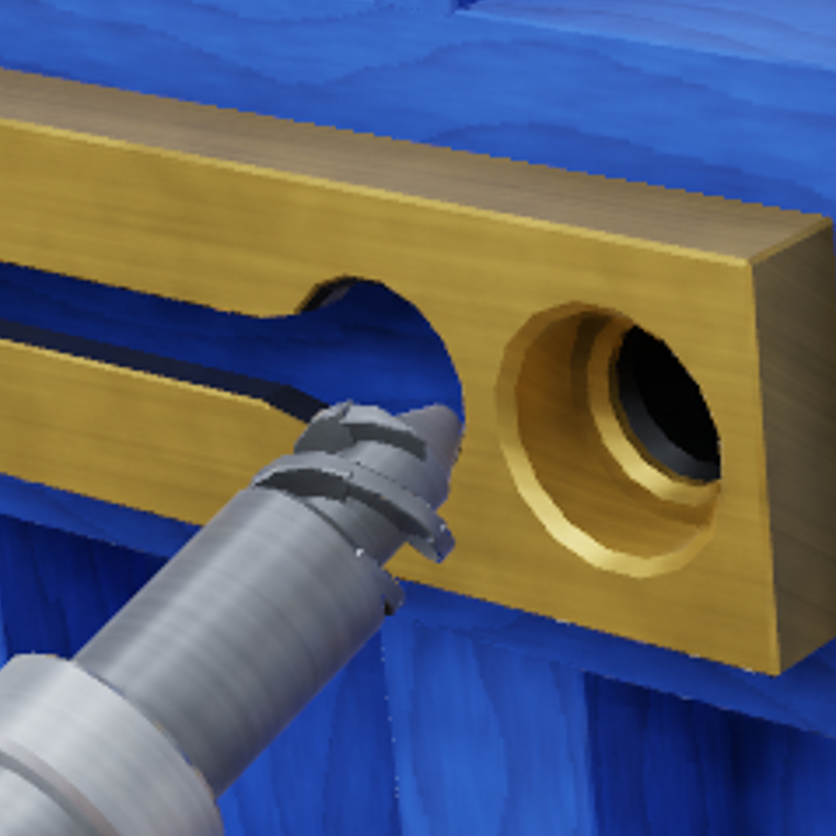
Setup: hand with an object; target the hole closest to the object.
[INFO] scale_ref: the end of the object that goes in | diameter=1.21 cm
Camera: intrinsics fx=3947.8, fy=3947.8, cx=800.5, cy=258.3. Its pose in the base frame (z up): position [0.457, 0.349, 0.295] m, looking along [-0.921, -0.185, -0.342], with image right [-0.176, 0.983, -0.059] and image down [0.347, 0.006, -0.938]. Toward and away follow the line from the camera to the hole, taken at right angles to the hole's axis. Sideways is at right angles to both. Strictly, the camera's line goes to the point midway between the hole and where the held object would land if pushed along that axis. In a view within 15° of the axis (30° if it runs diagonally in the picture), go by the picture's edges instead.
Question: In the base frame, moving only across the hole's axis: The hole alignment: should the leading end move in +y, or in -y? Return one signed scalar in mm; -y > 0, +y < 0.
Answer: 2.0
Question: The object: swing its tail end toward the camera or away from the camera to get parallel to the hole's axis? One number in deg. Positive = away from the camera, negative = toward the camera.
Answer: -15
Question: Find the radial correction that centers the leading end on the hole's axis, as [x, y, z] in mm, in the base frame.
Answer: [-1.0, -2.0, -8.8]
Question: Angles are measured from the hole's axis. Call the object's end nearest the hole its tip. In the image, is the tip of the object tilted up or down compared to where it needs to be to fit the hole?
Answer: up
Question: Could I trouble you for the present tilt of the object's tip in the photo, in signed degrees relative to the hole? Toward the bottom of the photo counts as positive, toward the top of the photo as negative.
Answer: -16°
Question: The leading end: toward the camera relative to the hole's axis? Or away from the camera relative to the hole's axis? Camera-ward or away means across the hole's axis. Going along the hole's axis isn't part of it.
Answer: Toward
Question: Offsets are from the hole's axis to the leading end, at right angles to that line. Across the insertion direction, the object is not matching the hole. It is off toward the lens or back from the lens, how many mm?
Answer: Toward the lens, 6.5 mm.
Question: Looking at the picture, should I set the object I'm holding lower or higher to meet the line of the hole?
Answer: lower
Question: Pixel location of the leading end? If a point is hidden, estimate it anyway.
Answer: (450, 415)
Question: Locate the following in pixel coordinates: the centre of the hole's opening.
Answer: (610, 438)
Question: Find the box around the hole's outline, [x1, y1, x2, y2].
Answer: [509, 313, 715, 562]
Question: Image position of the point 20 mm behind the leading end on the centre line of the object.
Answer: (244, 627)
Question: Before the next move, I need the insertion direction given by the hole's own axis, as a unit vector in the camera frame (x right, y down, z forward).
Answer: [0.58, -0.31, 0.75]
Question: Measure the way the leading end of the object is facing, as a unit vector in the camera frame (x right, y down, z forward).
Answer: [0.58, -0.62, 0.53]
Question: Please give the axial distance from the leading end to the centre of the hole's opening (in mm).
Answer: 18.2 mm
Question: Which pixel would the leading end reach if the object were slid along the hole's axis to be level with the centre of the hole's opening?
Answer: (627, 322)
